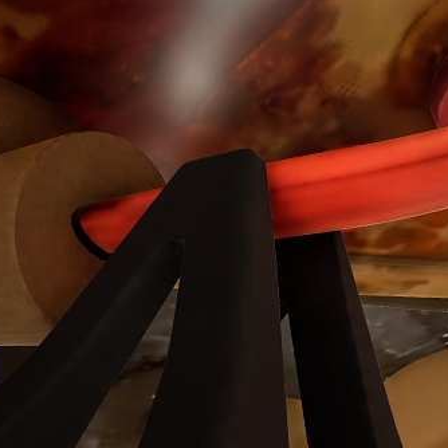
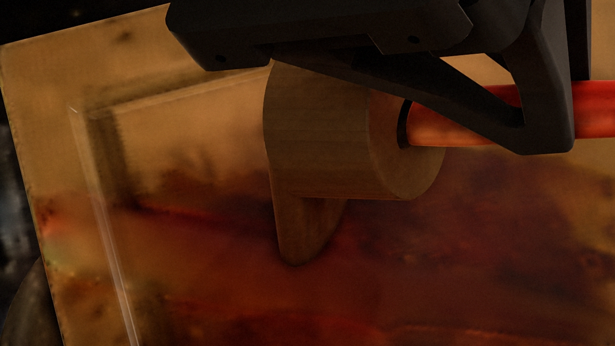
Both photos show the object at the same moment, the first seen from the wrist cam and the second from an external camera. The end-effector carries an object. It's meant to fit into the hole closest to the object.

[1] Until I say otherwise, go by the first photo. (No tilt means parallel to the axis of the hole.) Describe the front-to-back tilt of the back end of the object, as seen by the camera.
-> Leaning toward the camera

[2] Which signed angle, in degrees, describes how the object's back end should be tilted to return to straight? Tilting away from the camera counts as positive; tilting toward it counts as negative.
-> +3°

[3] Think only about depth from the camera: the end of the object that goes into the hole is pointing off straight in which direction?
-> Away from the camera
